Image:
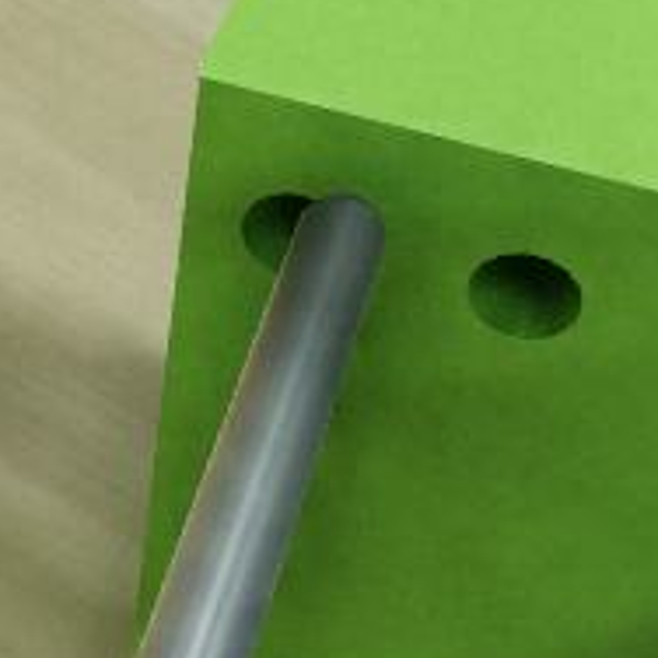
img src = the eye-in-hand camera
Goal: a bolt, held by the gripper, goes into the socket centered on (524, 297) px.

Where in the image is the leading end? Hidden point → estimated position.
(348, 216)

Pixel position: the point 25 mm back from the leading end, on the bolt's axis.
(197, 647)

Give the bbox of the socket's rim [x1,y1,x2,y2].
[466, 253, 583, 339]

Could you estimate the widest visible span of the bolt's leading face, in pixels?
90 px

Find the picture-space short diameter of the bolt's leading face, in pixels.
62 px

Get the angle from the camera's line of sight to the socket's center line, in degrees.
43°

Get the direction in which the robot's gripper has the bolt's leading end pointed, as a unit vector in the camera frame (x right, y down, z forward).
[0.30, -0.71, 0.64]

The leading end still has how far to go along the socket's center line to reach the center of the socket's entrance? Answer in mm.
1 mm

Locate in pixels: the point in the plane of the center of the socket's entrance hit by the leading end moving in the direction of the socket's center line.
(353, 201)

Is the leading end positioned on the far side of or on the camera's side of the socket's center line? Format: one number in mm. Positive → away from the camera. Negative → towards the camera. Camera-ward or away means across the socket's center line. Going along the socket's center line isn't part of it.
-3

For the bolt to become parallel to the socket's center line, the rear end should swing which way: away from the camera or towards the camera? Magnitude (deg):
towards, 4°

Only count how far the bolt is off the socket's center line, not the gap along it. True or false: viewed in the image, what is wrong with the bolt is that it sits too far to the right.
False

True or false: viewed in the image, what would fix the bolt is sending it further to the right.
True

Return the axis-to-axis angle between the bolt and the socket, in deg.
4°
